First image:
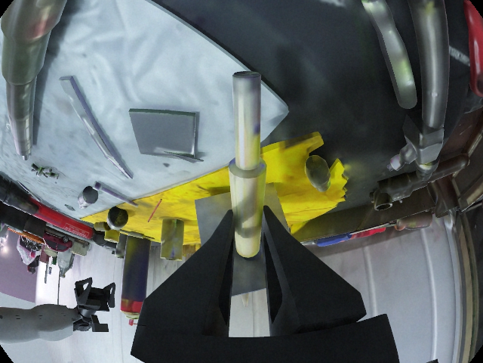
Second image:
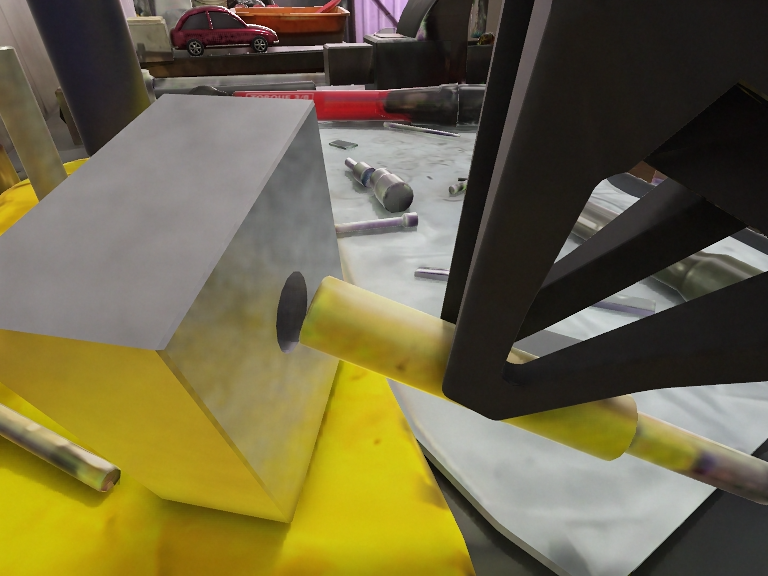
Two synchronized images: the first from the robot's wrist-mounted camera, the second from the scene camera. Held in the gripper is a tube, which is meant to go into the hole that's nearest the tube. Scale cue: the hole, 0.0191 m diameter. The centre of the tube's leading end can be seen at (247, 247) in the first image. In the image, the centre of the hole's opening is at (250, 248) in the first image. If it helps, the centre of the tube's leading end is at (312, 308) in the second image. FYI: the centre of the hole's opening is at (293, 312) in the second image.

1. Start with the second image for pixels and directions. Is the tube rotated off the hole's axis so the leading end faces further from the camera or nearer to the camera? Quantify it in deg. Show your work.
If it were straight, the tube would be seen about 72° from end-on
It's seen about 84° from end-on
Its rear end leans 84 - 72 = 12° further from the camera, so its leading end points nearer to the camera
So: 12° nearer
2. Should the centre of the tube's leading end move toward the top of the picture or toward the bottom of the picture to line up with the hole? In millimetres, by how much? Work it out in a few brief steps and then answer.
Leading end at (312, 308), hole at (293, 312)
Gap along the axis ≈ 4.0 mm
Pushed straight in, it lands at (296, 306)
Its miss has a component of 5.6 px toward the top of the picture
Scale that way ≈ 4.27 px/mm
Offset = 5.6 / 4.27 = 1.3 mm
So: 1.3 mm down
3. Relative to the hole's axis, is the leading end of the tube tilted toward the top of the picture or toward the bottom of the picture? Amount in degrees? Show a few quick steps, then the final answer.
Leading end at (312, 308)
50 mm back along its center line: (509, 384)
If it were straight, that would be at (532, 334)
The difference has a component of 55.0 px toward the bottom of the picture
At about 4.42 px/mm, that's 55.0 / 4.42 = 12.4 mm
Its rear end leans asin(12.4 / 50) = 14° that way, so its leading end points toward the top of the picture
So: 14° up
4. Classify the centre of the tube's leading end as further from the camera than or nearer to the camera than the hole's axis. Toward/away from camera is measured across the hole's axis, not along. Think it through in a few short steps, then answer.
Leading end at (312, 308), hole at (293, 312)
Gap along the axis ≈ 4.0 mm
Pushed straight in, it lands at (296, 306)
Its miss has a component of 2.5 px further from the camera
Scale that way ≈ 1.48 px/mm
Offset = 2.5 / 1.48 = 1.7 mm
So: Further
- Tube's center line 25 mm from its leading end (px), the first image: (247, 229)
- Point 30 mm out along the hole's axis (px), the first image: (250, 240)
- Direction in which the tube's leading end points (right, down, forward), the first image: [0.02, 0.73, 0.69]
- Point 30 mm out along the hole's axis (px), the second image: (421, 327)
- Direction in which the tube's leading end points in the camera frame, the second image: [-0.93, -0.36, -0.02]
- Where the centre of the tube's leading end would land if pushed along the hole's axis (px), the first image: (247, 248)
